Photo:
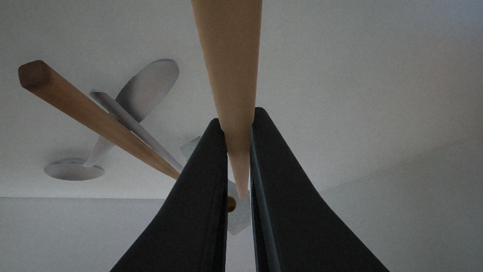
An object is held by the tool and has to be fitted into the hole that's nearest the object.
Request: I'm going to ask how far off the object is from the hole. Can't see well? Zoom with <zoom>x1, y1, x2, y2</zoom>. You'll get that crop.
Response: <zoom>180, 120, 280, 220</zoom>
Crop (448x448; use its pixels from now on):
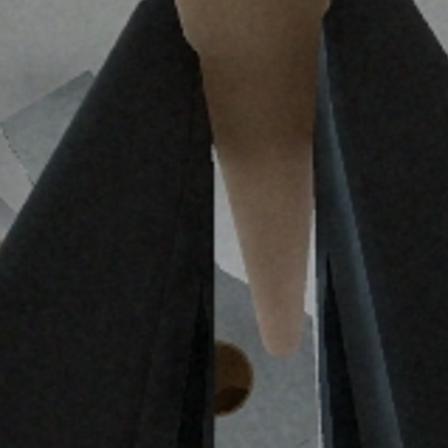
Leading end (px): (281, 338)
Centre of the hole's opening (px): (216, 378)
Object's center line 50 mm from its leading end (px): (274, 234)
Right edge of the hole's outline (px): (250, 378)
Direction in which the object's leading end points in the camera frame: [0.02, 0.35, 0.94]
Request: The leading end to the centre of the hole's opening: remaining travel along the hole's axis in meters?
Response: Hard to tell from nearly end-on: probably 0.000 to 0.016 m. A side view would help.
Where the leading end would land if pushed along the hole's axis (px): (283, 353)
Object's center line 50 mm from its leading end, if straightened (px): (269, 236)
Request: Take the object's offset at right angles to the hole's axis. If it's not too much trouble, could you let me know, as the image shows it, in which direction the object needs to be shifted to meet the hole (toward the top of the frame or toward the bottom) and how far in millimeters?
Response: Toward the bottom of the frame, 3 mm
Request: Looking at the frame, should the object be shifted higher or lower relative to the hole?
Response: Lower
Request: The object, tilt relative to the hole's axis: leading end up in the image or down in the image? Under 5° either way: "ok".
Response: ok
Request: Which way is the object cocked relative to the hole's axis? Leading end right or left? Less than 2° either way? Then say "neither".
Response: neither
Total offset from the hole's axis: 0.009 m
